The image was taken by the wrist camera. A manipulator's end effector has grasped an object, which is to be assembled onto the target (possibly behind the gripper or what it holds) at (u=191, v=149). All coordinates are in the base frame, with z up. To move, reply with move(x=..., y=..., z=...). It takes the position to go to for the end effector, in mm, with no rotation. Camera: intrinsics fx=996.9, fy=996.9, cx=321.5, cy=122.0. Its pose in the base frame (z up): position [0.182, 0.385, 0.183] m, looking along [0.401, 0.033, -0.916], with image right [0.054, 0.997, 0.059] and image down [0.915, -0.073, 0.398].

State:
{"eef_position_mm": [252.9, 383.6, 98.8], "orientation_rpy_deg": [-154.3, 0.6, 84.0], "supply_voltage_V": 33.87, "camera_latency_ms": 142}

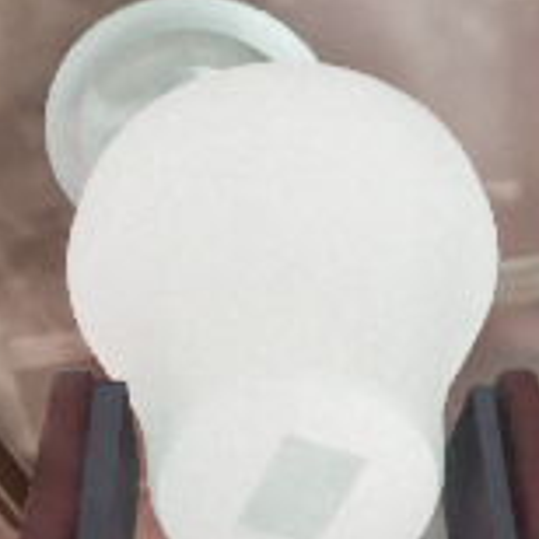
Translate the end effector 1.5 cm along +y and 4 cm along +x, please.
move(x=292.9, y=398.6, z=98.8)
